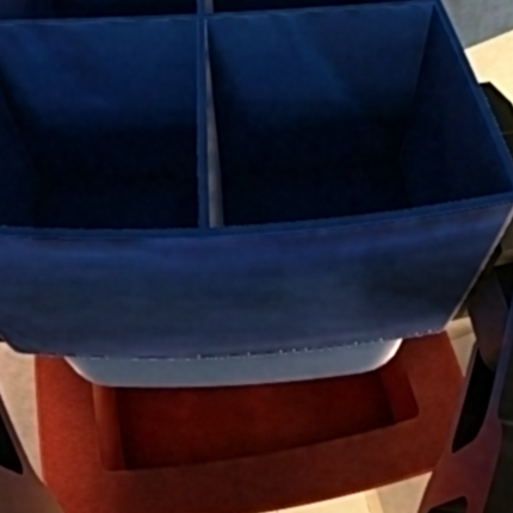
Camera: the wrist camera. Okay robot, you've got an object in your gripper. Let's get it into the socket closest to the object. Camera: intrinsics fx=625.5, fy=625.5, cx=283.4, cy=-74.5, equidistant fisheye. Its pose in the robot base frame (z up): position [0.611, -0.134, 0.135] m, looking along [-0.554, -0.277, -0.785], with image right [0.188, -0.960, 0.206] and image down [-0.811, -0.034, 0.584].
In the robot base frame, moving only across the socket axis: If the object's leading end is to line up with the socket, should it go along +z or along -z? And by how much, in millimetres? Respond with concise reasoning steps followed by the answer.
Move right ≈ -0.3 mm, along [0.17, -0.98, 0.05]
Move to the far side ≈ -8.6 mm, along [0.01, -0.05, -1.00]
z: -0.3 × 0.05 + -8.6 × -1.0 = 8.6 mm
=> 8.6 mm +z

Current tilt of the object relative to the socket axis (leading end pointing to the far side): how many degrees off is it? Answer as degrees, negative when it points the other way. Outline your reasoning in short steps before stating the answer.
Leading end at [226, 241]
50 mm back along its center line: [206, 67]
If it were straight, that would be at [209, 84]
The difference has a component of 18.0 px to the far side
At about 5.62 px/mm, that's 18.0 / 5.62 = 3.2 mm
Its back end leans asin(3.2 / 50) = 4° that way, so its leading end points to the near side
=> -4

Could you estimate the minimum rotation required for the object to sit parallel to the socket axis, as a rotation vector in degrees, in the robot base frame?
[1, -4, 0]

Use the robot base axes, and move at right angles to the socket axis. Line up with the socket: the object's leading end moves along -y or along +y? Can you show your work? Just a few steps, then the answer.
Move right ≈ -0.3 mm, along [0.17, -0.98, 0.05]
Move to the far side ≈ -8.6 mm, along [0.01, -0.05, -1.00]
y: -0.3 × -0.98 + -8.6 × -0.05 = 0.7 mm
=> +y

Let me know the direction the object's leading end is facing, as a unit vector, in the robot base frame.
[-0.98, -0.17, 0.06]

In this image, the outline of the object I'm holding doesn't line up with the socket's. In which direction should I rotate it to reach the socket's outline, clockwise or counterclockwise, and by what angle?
Counterclockwise, 6°.

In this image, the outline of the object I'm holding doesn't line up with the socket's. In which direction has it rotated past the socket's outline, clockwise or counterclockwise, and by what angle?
Clockwise, 6°.

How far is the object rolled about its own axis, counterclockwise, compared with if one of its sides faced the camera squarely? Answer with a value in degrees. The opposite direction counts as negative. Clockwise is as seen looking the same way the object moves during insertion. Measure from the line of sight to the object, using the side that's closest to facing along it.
-4

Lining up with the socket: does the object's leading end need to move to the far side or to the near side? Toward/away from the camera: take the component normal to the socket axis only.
Near side

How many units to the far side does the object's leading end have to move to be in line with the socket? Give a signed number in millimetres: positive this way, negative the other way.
-8.6

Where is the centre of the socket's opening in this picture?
[234, 314]

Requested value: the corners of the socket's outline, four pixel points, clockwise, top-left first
[81, 207], [340, 171], [421, 416], [102, 471]

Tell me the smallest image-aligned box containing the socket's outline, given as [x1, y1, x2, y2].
[81, 171, 421, 471]

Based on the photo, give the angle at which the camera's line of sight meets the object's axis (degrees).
29

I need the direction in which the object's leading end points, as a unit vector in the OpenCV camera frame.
[-0.01, 0.84, 0.54]

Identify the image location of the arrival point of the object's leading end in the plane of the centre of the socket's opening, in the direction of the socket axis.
[231, 280]

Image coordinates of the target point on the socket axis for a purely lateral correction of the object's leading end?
[229, 281]
